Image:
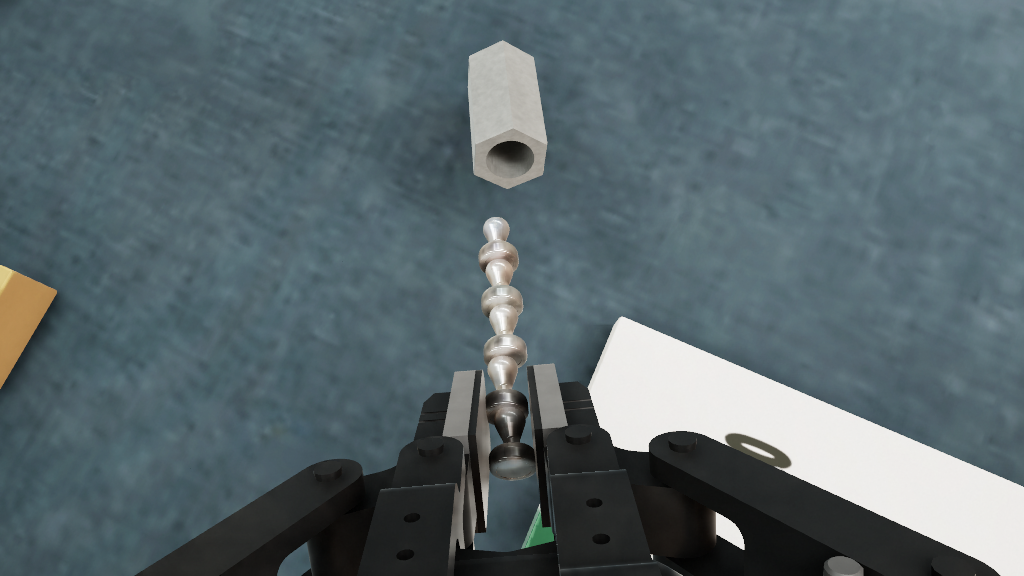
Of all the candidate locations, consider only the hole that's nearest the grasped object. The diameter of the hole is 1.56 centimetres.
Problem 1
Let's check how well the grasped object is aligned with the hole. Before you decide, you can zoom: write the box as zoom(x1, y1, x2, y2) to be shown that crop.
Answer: zoom(370, 70, 660, 360)
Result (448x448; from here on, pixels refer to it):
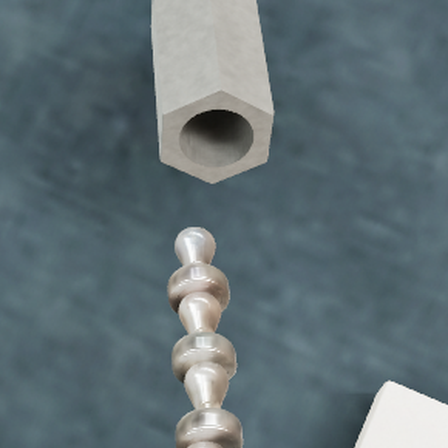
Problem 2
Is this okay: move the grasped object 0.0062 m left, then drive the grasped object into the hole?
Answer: No. That move goes the wrong way. Move the grasped object 0.0062 m right. Then push it straight in.
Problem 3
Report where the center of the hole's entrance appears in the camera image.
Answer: [216, 139]
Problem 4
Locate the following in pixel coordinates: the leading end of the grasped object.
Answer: [194, 236]
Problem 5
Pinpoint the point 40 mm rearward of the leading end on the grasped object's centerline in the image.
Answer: [206, 408]
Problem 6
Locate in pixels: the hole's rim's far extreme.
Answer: [218, 167]
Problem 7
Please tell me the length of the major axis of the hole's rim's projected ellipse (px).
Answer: 75 px
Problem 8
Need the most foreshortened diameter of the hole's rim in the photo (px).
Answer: 57 px
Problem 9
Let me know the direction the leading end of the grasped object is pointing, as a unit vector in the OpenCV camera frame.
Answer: [-0.06, -0.78, 0.63]
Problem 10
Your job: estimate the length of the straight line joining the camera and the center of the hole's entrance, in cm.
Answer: 24.7 cm
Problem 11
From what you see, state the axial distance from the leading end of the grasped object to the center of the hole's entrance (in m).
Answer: 0.0265 m
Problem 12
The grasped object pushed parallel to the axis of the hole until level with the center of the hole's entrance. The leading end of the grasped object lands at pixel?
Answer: [186, 141]
